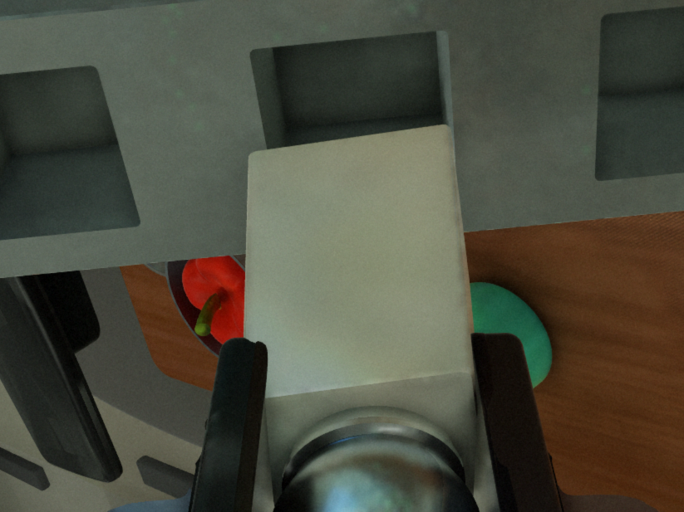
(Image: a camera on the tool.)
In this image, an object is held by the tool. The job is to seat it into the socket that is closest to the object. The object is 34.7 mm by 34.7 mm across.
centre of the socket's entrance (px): (358, 126)
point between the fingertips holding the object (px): (372, 386)
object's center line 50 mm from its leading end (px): (371, 427)
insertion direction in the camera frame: [-0.05, -0.55, 0.83]
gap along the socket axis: 33.3 mm
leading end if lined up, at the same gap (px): (362, 218)
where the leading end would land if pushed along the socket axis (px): (359, 127)

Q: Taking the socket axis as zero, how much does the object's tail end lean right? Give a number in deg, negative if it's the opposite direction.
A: 0

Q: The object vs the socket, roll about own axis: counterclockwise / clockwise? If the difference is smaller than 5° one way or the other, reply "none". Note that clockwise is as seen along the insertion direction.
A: none

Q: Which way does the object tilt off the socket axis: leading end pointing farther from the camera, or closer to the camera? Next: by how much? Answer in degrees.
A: farther, 1°

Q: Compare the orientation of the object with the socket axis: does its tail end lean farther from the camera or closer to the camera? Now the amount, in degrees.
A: closer, 1°

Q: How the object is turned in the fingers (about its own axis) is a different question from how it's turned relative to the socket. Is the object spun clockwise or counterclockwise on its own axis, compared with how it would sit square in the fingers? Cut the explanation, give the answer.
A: counterclockwise

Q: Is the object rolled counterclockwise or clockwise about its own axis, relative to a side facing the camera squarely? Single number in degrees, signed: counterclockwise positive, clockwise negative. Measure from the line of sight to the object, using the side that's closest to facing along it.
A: 7
